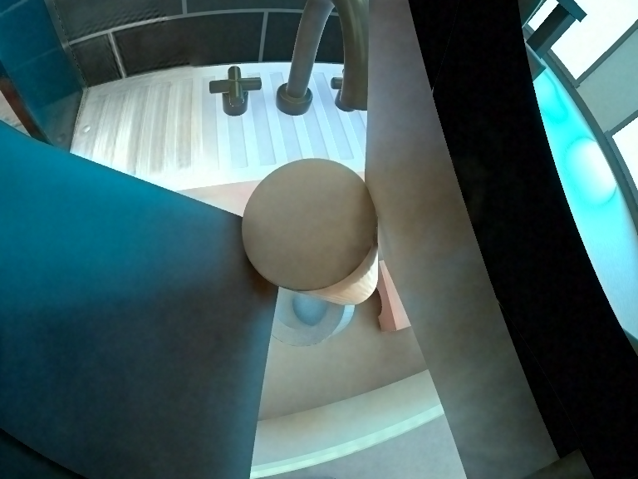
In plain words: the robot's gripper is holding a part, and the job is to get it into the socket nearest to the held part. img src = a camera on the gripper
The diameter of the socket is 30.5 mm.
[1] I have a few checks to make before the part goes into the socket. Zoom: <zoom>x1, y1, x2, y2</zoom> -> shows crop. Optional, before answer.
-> <zoom>220, 150, 480, 410</zoom>
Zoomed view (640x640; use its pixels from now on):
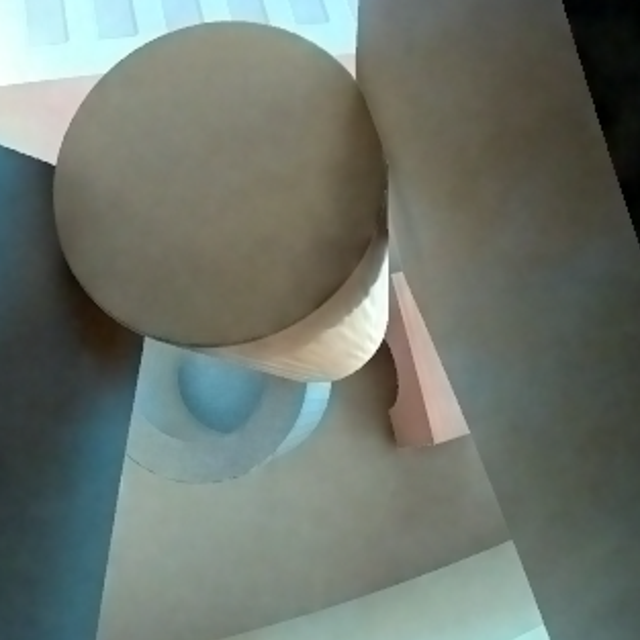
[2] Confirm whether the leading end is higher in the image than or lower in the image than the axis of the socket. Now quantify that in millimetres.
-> 12 mm higher
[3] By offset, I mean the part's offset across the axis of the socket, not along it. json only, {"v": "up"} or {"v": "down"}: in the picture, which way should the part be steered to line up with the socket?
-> {"v": "down"}
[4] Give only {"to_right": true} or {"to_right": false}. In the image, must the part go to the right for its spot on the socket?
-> {"to_right": false}
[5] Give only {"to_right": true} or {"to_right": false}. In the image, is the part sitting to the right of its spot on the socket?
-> {"to_right": true}
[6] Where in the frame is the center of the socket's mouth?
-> (195, 370)
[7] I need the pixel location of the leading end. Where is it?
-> (316, 311)
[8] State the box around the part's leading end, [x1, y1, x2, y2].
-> [245, 241, 387, 382]
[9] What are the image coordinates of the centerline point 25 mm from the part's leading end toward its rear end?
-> (301, 292)
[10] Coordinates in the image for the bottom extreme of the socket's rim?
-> (195, 442)
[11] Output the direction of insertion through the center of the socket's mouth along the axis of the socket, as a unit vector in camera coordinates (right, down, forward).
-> [0.19, 0.24, 0.95]
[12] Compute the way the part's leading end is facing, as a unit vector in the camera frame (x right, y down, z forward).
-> [0.20, 0.25, 0.95]
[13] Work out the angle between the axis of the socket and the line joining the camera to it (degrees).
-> 15
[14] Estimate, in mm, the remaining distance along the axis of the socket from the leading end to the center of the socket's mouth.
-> 1 mm
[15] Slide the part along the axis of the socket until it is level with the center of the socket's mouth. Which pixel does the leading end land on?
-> (316, 312)
